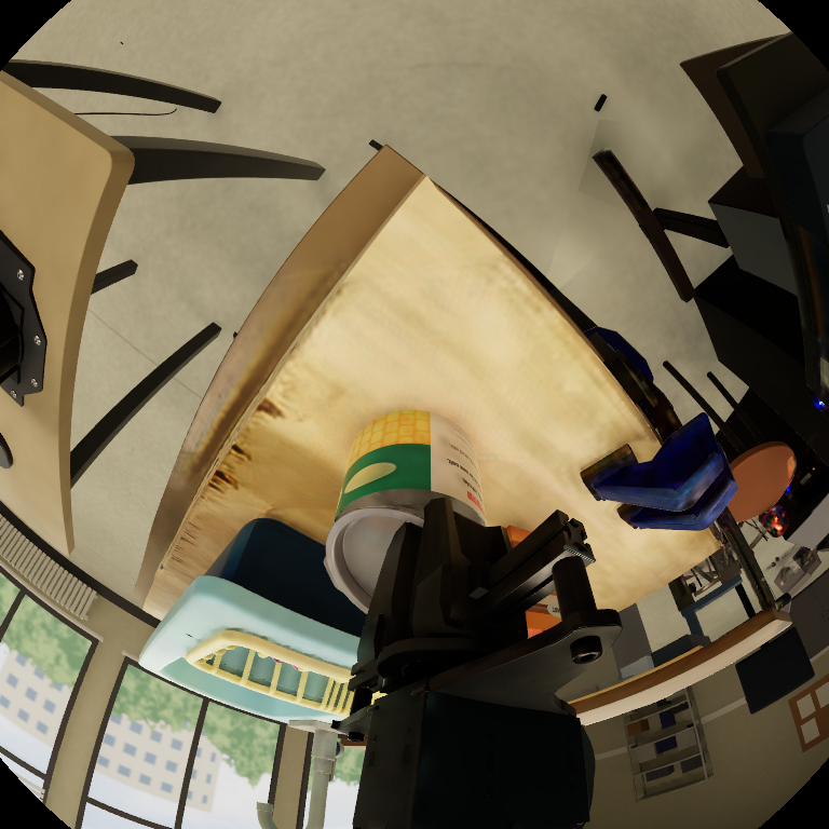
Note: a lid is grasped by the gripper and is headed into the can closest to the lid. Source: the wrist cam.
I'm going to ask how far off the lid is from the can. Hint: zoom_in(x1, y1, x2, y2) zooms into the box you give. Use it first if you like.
zoom_in(290, 400, 540, 650)
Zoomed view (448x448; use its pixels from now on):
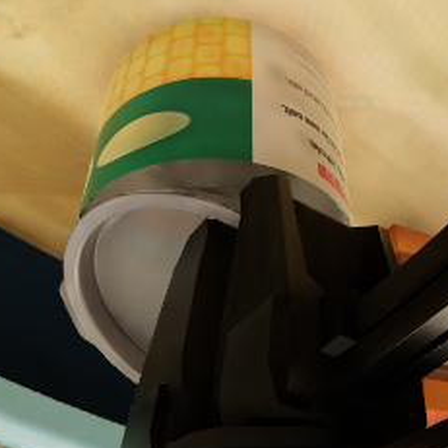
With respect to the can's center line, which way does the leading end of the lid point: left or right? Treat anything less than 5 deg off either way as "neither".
right
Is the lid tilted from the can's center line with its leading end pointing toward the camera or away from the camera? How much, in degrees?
away, 15 deg
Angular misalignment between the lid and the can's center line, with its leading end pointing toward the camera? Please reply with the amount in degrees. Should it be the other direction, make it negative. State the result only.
-15
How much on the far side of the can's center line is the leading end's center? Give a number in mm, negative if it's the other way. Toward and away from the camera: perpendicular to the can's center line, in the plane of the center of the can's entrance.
1
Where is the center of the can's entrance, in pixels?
x=215, y=249
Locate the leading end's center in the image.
x=210, y=296
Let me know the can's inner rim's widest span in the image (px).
266 px
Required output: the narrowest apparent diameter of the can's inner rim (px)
159 px
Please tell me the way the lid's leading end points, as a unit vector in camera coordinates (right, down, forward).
[0.35, -0.30, 0.89]
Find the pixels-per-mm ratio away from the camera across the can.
2.5
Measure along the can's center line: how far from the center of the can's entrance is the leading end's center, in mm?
13 mm
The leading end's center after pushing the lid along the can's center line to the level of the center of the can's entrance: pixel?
x=212, y=251
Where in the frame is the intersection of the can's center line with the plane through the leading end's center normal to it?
x=213, y=294
